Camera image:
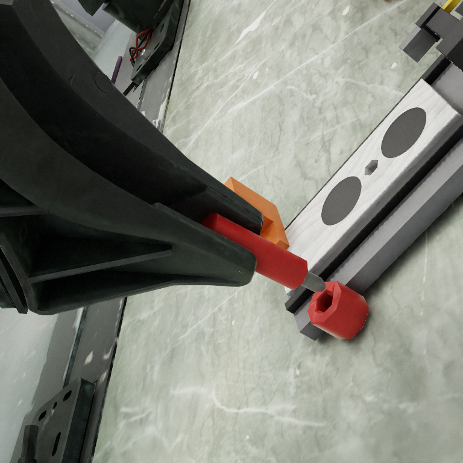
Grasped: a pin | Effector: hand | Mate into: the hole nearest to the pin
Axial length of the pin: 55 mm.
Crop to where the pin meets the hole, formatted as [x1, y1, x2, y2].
[240, 200, 370, 330]
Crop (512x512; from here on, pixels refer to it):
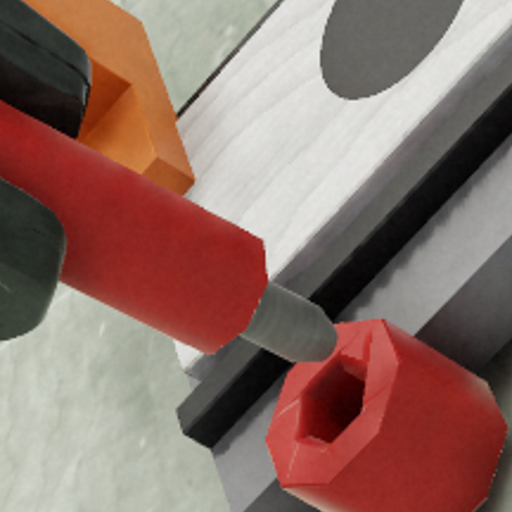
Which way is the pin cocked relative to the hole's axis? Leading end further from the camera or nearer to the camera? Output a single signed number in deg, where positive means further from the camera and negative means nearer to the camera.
3
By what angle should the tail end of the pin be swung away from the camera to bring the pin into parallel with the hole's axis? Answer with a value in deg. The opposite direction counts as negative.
3
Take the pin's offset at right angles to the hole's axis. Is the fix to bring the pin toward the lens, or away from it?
Away from the lens, 2.5 mm.
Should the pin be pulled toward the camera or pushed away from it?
pushed
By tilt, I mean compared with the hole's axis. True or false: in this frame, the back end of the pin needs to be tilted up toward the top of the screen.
True
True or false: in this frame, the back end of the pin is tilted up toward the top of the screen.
False
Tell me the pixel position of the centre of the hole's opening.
(330, 402)
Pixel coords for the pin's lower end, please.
(326, 345)
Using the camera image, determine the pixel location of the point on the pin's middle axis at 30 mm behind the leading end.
(87, 222)
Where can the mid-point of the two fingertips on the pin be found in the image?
(60, 146)
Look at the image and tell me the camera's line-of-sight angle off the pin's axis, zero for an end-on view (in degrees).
55°
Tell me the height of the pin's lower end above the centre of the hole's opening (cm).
0.53 cm
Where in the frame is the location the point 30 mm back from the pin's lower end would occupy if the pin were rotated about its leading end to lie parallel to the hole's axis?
(90, 201)
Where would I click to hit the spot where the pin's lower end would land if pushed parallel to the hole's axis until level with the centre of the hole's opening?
(366, 369)
